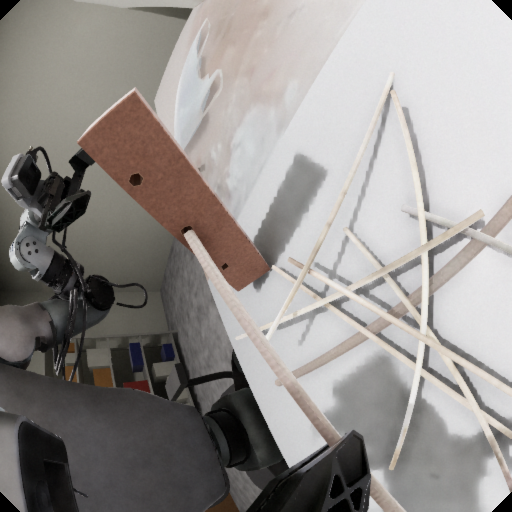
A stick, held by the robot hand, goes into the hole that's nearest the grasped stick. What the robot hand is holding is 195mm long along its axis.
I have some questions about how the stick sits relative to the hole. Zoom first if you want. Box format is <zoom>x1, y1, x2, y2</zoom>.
<zoom>150, 190, 250, 290</zoom>
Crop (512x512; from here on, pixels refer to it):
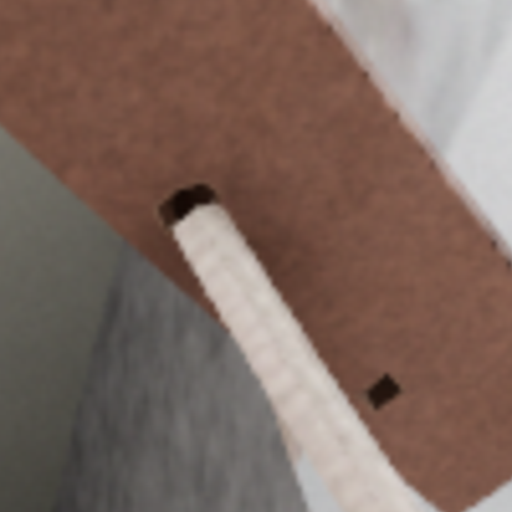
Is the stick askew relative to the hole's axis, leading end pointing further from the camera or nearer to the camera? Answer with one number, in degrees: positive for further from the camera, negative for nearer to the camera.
-5
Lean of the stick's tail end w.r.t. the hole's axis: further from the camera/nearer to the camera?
further
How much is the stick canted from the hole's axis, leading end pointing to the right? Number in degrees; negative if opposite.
-7
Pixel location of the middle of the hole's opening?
[192, 211]
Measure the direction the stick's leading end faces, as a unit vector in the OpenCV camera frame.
[-0.54, -0.65, 0.53]
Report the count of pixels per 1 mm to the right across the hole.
8.6
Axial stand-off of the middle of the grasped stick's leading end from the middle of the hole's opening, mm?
3.9 mm
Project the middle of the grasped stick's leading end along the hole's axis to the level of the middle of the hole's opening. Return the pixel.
[195, 208]
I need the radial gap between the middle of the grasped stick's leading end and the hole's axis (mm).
0.5 mm
